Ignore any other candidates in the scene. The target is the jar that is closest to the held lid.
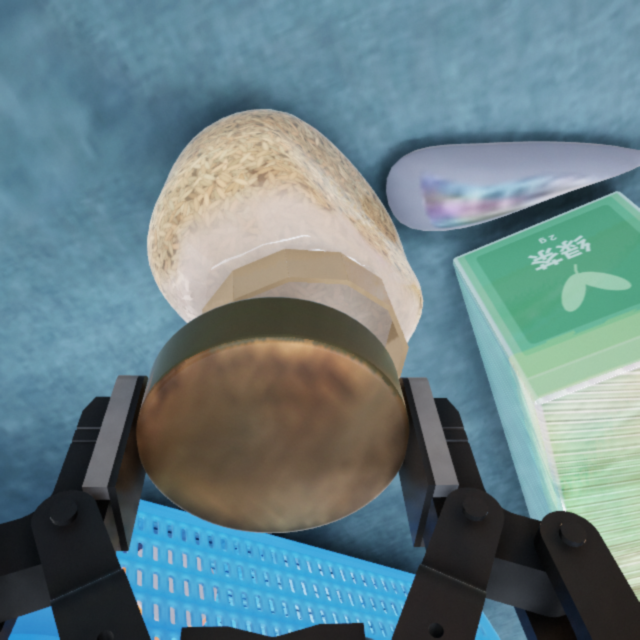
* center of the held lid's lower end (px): (275, 400)
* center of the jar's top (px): (304, 365)
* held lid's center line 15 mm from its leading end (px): (274, 441)
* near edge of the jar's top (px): (294, 277)
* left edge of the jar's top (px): (199, 379)
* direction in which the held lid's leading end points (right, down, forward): [-0.06, -0.56, 0.83]
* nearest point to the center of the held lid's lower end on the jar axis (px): (308, 393)
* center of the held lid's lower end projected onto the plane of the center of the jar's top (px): (272, 371)

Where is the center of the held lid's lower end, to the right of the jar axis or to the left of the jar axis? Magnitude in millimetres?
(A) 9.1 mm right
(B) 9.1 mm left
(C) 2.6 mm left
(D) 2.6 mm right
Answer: B

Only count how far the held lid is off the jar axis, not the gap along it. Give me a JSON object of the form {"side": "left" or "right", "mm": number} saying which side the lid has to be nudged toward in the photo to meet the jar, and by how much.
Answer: {"side": "right", "mm": 9.1}

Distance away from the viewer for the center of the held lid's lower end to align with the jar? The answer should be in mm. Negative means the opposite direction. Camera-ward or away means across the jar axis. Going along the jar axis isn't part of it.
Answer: -0.6

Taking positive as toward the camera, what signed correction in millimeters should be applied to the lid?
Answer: +0.6 mm

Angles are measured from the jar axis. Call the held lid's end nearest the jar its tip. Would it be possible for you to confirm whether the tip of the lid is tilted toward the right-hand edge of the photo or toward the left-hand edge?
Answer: It is tilted toward the right-hand edge.

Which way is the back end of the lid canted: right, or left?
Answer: It's canted left.
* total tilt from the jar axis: 4°
